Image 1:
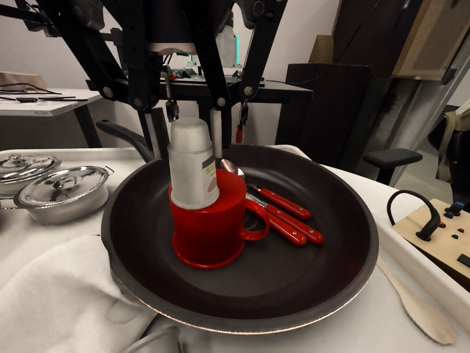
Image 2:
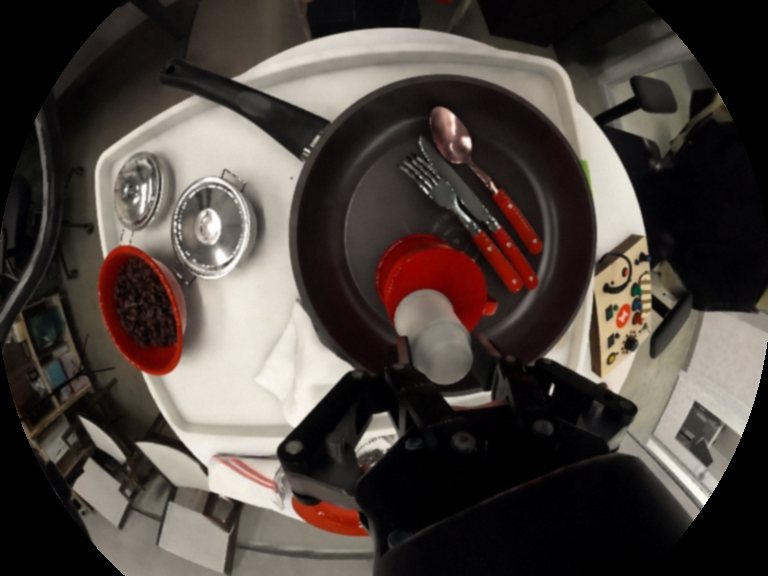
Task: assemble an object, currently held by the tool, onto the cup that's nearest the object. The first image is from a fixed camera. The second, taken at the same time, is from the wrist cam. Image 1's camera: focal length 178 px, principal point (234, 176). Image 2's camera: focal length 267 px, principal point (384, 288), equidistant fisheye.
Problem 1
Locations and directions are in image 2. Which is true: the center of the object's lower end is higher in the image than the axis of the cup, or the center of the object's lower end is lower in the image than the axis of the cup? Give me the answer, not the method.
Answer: Lower
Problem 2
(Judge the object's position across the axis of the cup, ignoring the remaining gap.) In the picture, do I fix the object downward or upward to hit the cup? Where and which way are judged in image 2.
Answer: Fix it upward in the picture.
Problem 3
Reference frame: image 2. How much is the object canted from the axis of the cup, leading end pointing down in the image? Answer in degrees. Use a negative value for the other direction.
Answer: -1
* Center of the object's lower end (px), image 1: (195, 193)
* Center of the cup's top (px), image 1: (208, 186)
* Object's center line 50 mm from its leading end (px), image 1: (191, 146)
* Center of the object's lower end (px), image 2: (424, 318)
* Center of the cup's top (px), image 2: (439, 300)
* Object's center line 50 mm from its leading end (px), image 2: (440, 348)
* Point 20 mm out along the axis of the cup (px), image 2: (446, 308)
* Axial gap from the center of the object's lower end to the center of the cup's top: 0.4 mm
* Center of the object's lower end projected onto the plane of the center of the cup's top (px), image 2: (424, 318)
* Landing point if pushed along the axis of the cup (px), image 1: (195, 194)
